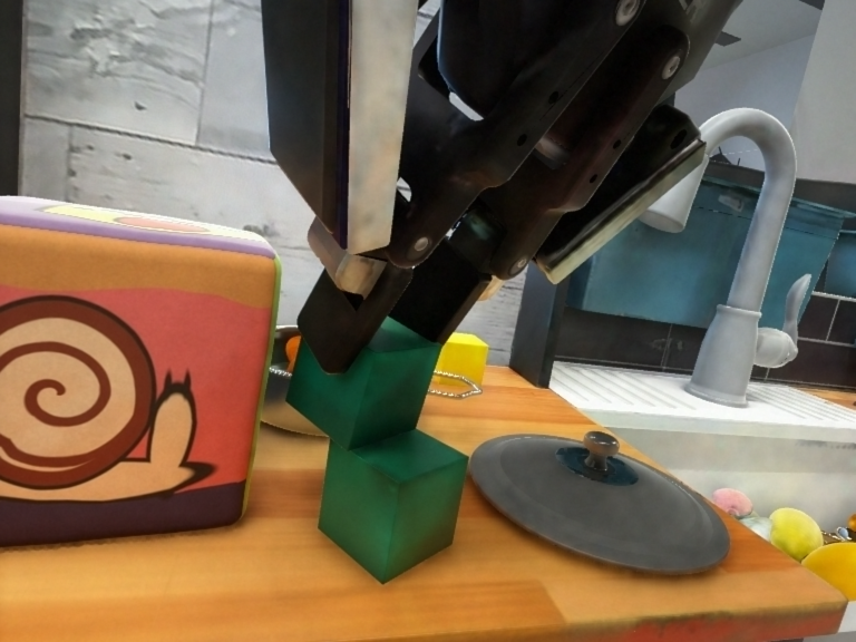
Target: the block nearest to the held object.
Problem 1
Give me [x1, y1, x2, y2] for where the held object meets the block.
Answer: [150, 240, 540, 630]
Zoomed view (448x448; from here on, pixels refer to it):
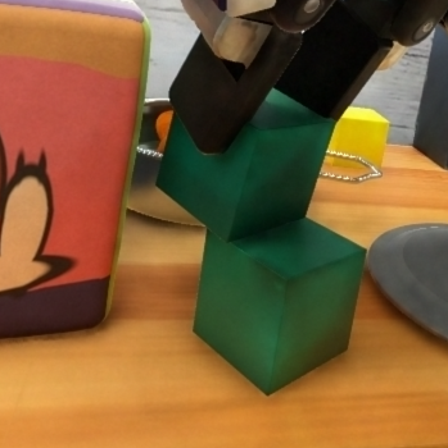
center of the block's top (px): (288, 237)
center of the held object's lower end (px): (231, 202)
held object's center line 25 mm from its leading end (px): (255, 117)
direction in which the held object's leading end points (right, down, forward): [-0.29, 0.92, 0.25]
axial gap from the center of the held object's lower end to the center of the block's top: 3.1 mm
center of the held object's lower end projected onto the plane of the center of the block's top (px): (230, 213)
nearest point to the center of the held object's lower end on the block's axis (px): (289, 226)
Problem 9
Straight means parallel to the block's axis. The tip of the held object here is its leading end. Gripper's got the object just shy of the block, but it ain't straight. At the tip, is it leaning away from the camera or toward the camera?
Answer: Away
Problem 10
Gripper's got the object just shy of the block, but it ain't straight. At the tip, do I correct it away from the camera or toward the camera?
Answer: Toward
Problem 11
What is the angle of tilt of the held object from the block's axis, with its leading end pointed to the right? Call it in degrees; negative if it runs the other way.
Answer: -7.0
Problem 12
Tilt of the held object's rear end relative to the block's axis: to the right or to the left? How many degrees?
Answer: right, 7.0°
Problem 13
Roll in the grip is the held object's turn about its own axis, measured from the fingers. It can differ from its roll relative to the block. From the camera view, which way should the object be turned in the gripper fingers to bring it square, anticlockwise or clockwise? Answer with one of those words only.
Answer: clockwise
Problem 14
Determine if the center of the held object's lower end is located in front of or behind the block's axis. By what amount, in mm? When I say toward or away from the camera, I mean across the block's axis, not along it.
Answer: behind, 10.3 mm
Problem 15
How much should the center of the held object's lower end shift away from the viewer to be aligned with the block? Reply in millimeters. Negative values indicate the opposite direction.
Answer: -10.3
